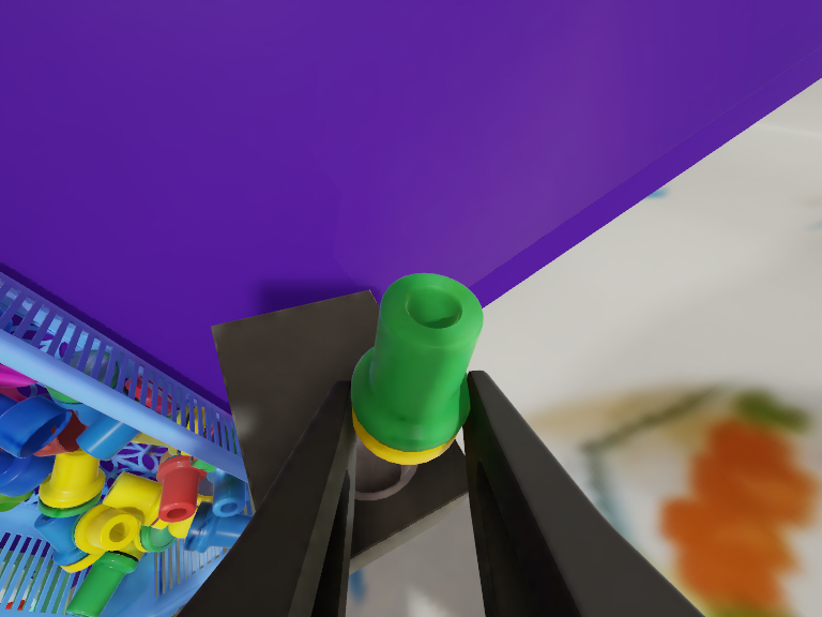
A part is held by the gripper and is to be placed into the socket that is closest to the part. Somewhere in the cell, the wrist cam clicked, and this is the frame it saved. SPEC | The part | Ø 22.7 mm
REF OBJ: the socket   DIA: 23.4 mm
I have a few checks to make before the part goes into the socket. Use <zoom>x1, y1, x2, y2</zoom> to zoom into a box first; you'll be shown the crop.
<zoom>200, 250, 530, 580</zoom>
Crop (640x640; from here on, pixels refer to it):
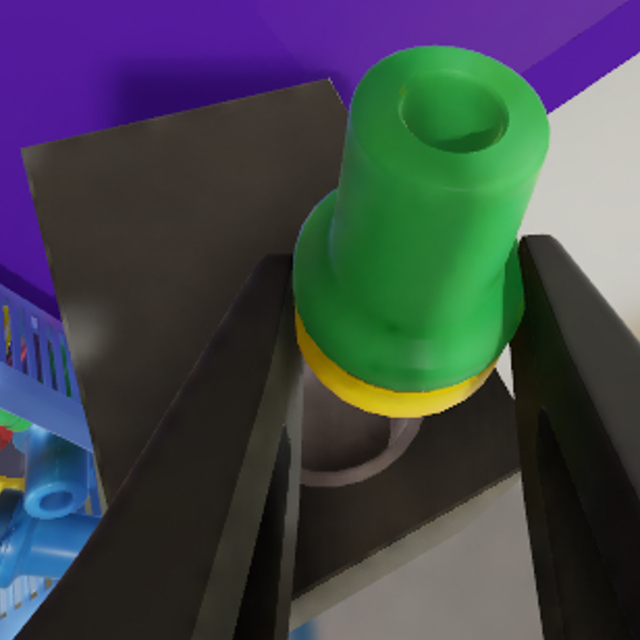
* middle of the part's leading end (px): (399, 311)
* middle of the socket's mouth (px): (328, 373)
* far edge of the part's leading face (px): (428, 228)
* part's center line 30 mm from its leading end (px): (449, 120)
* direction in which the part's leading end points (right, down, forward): [-0.14, 0.68, 0.72]
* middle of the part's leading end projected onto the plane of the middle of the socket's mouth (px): (366, 388)
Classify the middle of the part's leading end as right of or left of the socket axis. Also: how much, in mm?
right, 5.2 mm
